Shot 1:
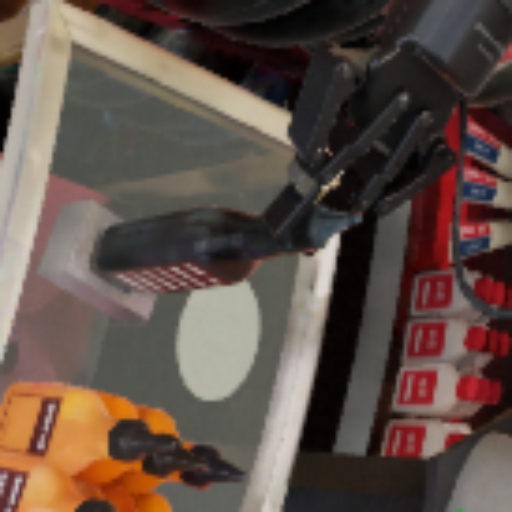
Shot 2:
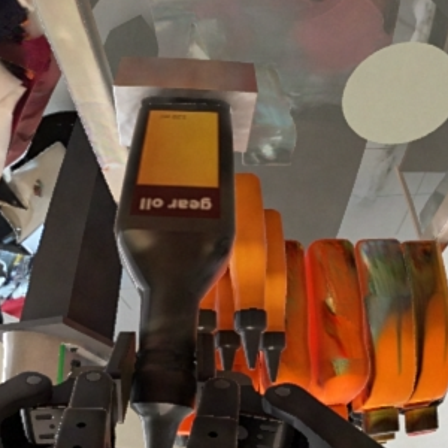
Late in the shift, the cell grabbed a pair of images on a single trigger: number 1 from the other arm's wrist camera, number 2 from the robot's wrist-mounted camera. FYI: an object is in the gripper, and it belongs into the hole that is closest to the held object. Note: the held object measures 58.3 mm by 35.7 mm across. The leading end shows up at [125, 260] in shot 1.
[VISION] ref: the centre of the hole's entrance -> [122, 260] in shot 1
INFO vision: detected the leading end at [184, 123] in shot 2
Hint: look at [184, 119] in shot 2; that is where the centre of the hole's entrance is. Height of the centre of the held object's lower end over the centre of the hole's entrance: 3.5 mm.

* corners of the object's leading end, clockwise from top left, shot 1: [105, 222], [157, 252], [144, 297], [91, 268]
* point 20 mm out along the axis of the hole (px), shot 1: [141, 259]
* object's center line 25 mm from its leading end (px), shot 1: [150, 256]
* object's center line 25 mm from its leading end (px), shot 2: [182, 149]
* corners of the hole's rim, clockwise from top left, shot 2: [137, 95], [234, 100], [227, 142], [140, 138]
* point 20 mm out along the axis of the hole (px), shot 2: [183, 141]
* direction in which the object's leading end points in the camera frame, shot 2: [0.06, -0.82, 0.57]
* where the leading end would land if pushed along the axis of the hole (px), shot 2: [184, 119]
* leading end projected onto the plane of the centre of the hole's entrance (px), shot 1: [122, 260]
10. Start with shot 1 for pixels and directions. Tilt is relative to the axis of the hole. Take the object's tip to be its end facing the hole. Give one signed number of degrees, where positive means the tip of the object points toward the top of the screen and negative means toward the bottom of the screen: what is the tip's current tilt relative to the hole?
-2
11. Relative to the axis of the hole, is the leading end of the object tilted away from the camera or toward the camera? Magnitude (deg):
1° toward
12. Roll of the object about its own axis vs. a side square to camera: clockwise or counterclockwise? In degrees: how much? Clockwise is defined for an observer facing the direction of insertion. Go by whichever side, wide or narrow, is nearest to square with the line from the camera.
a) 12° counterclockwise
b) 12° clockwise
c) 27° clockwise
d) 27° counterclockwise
c
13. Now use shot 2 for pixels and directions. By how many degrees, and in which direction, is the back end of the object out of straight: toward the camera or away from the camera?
2°, toward the camera
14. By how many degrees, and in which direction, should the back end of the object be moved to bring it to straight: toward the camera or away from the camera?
2°, away from the camera
